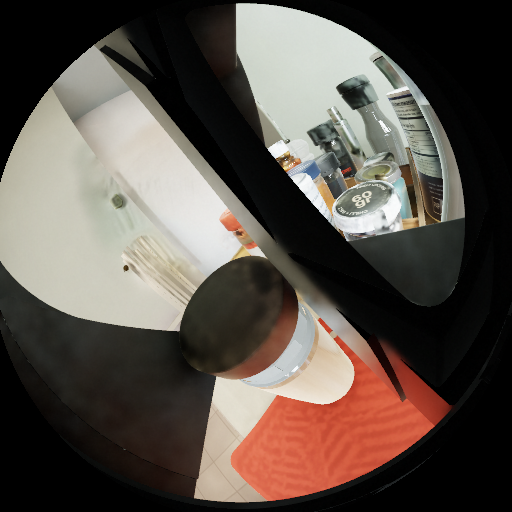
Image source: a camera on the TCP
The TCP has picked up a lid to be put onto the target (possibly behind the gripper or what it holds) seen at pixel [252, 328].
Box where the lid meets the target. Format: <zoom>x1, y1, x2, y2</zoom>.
<zoom>170, 230, 340, 400</zoom>
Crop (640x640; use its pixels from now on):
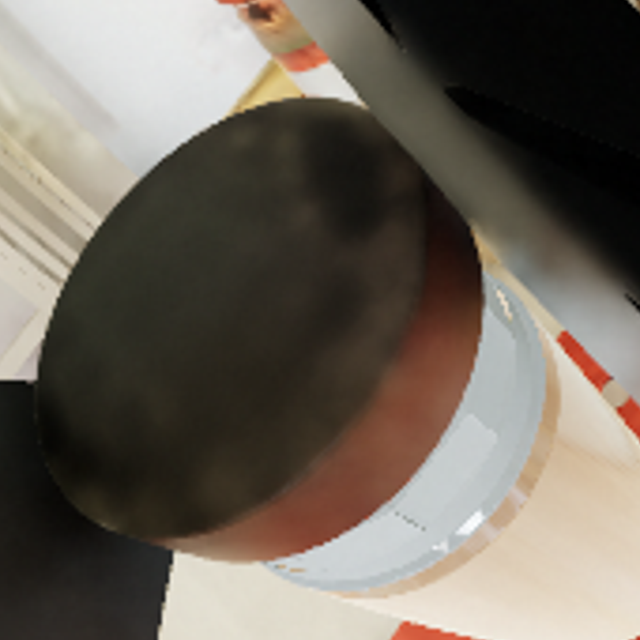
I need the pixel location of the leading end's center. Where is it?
(268,340)
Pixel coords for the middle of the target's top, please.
(310,371)
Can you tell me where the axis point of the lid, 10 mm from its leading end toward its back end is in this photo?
(209,299)
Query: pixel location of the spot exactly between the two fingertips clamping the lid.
(289,315)
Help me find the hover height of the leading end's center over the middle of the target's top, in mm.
7
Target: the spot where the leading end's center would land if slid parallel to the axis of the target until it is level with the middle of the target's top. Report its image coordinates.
(308,371)
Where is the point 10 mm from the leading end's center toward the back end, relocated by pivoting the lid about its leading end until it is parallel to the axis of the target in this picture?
(206,290)
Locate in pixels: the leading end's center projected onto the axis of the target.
(270,340)
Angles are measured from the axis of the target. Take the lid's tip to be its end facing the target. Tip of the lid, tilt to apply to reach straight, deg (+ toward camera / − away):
8°
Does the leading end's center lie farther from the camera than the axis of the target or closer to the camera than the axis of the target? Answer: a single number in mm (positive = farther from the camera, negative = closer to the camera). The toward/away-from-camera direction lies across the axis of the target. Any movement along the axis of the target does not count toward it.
0
